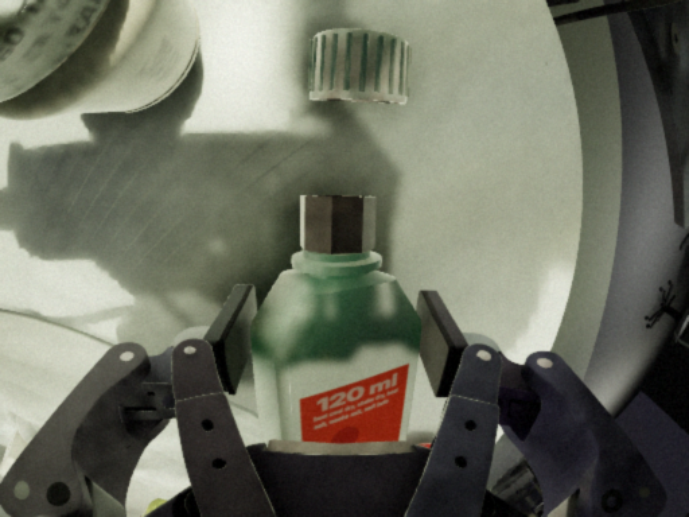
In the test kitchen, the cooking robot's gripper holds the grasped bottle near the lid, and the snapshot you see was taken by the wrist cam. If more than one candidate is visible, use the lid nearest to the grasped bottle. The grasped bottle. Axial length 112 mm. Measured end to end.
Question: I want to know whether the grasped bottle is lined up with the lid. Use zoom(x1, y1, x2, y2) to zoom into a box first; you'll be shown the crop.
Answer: zoom(110, 20, 480, 390)
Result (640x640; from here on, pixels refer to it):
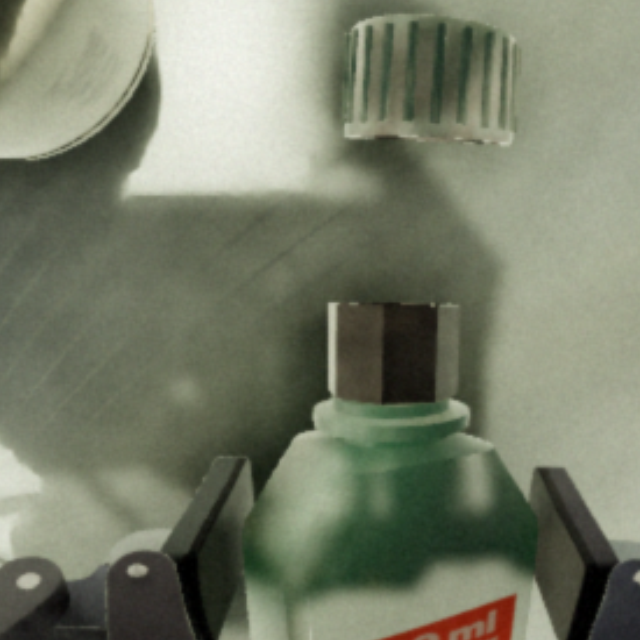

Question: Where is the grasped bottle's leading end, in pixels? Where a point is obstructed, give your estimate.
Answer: (393, 302)

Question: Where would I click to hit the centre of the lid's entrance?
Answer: (428, 137)

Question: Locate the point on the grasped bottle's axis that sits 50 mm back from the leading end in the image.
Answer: (388, 549)

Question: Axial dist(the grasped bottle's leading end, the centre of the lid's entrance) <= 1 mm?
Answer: no

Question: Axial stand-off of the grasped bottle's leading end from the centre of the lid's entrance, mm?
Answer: 31 mm

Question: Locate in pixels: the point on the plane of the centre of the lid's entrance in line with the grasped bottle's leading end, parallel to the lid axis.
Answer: (400, 135)

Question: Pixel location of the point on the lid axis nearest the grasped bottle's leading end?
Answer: (419, 301)

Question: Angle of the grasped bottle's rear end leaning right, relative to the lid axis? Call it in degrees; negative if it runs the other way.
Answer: +1

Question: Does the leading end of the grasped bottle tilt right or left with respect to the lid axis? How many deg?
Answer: left, 1°

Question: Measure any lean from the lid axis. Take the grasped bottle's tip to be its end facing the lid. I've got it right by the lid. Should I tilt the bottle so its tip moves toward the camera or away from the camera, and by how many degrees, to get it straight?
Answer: Tip toward the camera, 14°
